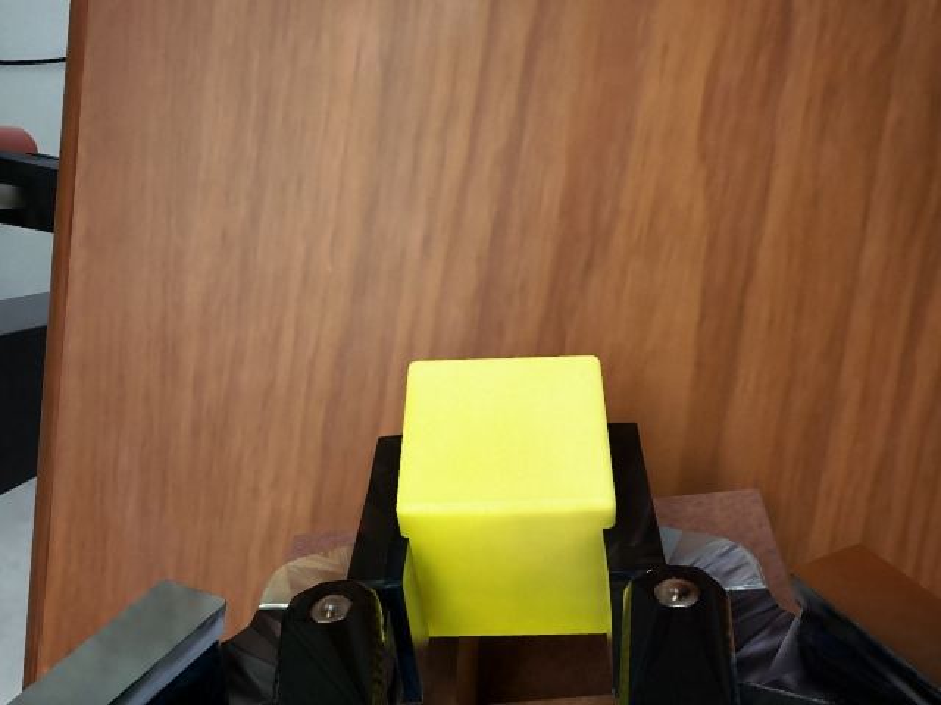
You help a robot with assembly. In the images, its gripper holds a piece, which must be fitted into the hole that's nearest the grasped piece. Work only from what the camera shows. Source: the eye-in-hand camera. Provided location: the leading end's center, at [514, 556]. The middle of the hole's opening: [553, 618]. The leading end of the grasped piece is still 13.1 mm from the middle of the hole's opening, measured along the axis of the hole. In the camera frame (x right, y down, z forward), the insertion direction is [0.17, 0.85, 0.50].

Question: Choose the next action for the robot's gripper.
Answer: Swing the piece's rear end 5 deg left and 11 deg farther from the camera, pivoting on its leading end. Move the piece 4 mm right and 2 mm closer to the camera. Then push it straight in.
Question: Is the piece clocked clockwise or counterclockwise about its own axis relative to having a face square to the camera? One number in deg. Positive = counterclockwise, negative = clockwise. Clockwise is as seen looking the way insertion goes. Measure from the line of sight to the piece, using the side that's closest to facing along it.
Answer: -2
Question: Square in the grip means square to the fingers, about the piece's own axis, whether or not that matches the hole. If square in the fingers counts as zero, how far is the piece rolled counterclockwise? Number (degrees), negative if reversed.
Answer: 0
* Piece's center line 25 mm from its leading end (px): [508, 445]
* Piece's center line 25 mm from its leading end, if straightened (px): [489, 427]
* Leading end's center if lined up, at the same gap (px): [542, 558]
